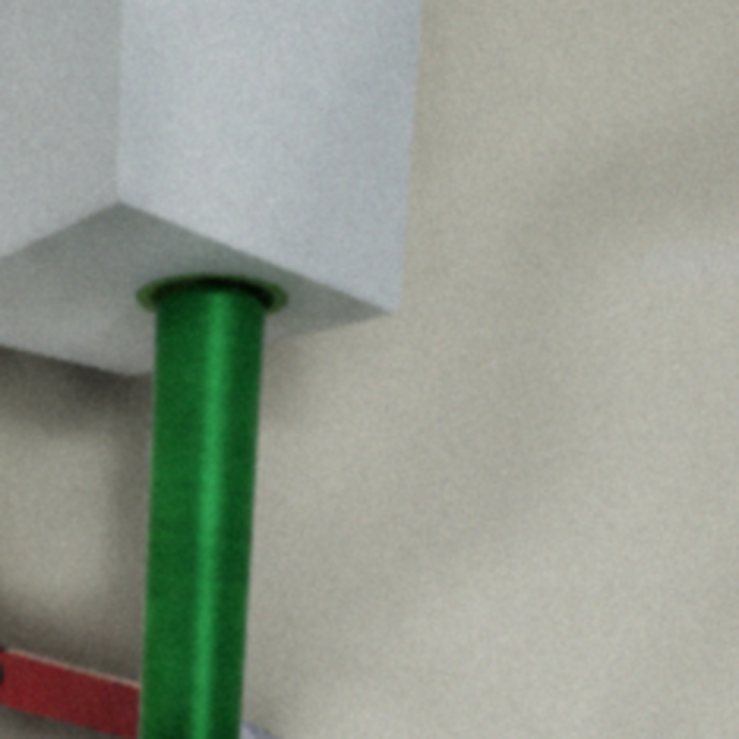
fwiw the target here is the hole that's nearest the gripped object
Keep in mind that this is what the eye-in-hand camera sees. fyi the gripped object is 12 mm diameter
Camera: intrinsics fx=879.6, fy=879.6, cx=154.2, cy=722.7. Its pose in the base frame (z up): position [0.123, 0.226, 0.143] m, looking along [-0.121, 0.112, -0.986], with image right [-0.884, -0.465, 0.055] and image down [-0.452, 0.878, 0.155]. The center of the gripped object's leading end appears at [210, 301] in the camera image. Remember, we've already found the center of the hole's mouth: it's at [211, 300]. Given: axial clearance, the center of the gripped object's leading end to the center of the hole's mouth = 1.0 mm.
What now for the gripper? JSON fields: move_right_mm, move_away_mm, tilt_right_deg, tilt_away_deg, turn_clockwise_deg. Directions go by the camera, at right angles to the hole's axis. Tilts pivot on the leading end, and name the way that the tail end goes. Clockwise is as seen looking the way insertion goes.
{"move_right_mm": 0.1, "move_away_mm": 2.6, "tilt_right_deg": 0, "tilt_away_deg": 1, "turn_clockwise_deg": 0}
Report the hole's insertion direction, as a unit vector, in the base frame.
[0.43, -0.90, 0.00]
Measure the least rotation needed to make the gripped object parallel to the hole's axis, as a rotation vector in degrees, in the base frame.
[-1, 0, 0]
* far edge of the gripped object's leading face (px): [210, 319]
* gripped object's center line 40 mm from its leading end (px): [192, 667]
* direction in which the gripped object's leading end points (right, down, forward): [0.04, -0.99, -0.14]
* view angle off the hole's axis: 73.0°
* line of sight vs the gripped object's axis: 72.4°
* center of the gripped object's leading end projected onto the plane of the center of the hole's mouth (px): [211, 292]
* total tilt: 0.8°
